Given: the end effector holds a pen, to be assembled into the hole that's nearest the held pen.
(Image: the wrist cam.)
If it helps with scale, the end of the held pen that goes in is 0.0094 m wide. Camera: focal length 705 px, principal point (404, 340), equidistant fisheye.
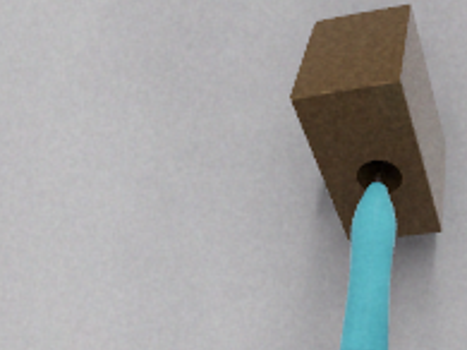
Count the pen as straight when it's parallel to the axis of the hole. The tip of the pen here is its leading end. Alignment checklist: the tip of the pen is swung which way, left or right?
left
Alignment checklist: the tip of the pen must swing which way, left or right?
right
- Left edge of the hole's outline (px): (356, 174)
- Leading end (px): (378, 173)
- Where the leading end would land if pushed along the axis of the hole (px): (382, 147)
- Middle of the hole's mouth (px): (379, 177)
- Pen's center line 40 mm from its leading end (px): (366, 316)
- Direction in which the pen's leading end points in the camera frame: [0.03, -0.83, 0.55]
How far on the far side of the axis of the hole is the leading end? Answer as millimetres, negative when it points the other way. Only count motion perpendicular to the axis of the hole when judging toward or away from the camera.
-10
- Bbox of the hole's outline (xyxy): [356, 160, 402, 194]
